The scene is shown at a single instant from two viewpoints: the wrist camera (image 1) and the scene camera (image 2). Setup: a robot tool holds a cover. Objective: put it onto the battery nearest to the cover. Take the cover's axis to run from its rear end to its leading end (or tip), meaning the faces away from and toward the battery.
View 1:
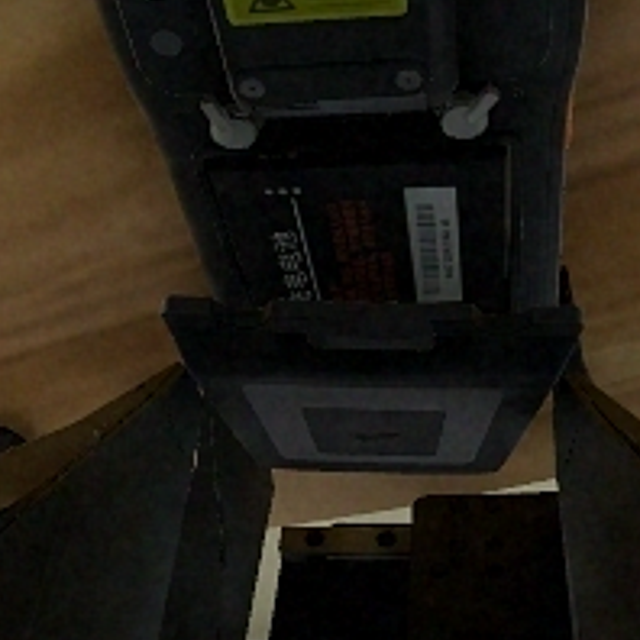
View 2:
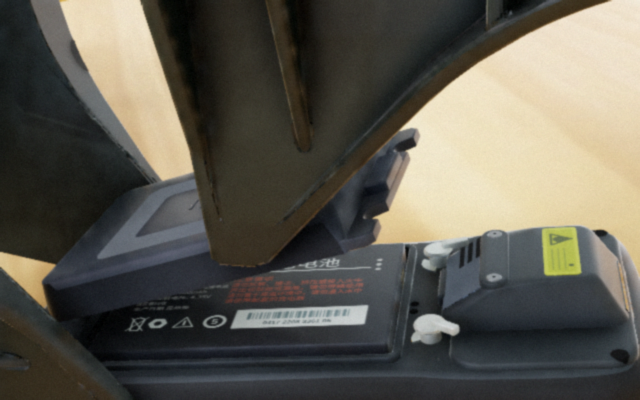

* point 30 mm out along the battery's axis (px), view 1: (370, 439)
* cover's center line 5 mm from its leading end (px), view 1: (375, 414)
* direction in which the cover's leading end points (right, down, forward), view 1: [0.01, -0.88, 0.48]
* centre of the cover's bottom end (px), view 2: (231, 229)
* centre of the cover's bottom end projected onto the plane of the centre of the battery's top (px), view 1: (380, 305)

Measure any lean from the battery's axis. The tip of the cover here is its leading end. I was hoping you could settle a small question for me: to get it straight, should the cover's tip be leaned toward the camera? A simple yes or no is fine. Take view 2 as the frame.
No

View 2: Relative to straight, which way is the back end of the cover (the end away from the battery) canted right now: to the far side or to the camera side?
Far side
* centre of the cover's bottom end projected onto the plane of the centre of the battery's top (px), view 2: (243, 293)
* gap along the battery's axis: 18 mm
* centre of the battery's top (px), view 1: (376, 298)

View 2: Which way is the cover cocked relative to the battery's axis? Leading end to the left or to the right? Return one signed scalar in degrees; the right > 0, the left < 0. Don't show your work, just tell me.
13

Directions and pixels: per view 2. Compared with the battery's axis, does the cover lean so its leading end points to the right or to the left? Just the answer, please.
right
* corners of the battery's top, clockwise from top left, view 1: (202, 172), (508, 160), (506, 388), (284, 393)
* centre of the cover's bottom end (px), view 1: (376, 388)
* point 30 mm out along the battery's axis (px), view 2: (232, 185)
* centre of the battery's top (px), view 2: (253, 292)

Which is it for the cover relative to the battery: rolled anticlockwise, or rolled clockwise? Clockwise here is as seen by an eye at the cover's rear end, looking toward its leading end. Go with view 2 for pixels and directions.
clockwise

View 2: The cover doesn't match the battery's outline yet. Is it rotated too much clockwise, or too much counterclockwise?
It's rotated too much clockwise.
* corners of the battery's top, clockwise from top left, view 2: (143, 254), (405, 238), (388, 340), (83, 352)

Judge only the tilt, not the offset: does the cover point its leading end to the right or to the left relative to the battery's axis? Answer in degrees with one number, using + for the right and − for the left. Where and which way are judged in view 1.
-1

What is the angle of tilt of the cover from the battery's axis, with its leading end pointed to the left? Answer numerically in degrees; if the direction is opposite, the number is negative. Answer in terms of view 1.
1
